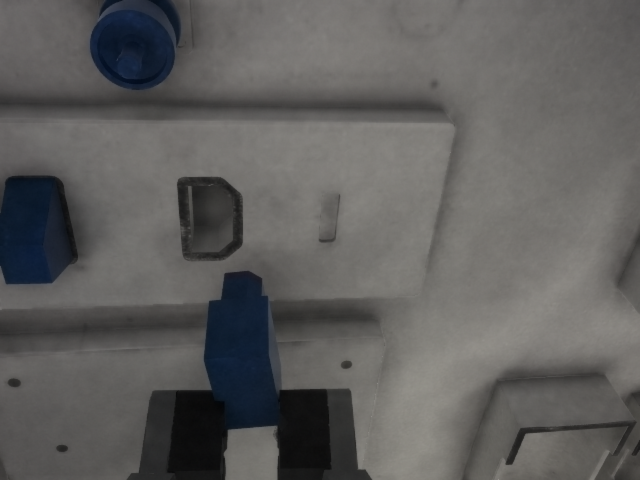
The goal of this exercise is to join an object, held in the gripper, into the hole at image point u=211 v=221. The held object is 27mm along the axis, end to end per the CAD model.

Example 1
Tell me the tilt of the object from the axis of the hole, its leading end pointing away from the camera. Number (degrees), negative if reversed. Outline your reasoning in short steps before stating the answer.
Leading end at x=248, y=300
20 mm back along its center line: x=243, y=366
If it were straight, that would be at x=252, y=365
The difference has a component of 0.6 px away from the camera
At about 3.42 px/mm, that's 0.6 / 3.42 = 0.2 mm
Its back end leans asin(0.2 / 20) = 1° that way, so its leading end points toward the camera
Final answer: -1

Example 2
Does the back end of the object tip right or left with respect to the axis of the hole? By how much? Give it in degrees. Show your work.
Leading end at x=248, y=300
20 mm back along its center line: x=243, y=366
If it were straight, that would be at x=252, y=365
The difference has a component of 8.5 px left
At about 4.96 px/mm, that's 8.5 / 4.96 = 1.7 mm
Its back end leans asin(1.7 / 20) = 5° that way, so its leading end points right
Final answer: left, 5°

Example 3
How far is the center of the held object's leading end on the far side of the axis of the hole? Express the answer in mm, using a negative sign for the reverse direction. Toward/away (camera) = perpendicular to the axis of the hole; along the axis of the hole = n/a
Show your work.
Leading end at x=248, y=300, hole at x=211, y=221
Gap along the axis ≈ 13.2 mm
Pushed straight in, it lands at x=246, y=265
Its miss has a component of 45.1 px away from the camera
Scale that way ≈ 3.38 px/mm
Offset = 45.1 / 3.38 = 13.3 mm
Final answer: +13.3
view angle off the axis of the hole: 34°
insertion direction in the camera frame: [-0.13, -0.58, 0.80]
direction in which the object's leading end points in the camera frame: [-0.04, -0.59, 0.81]
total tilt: 5°
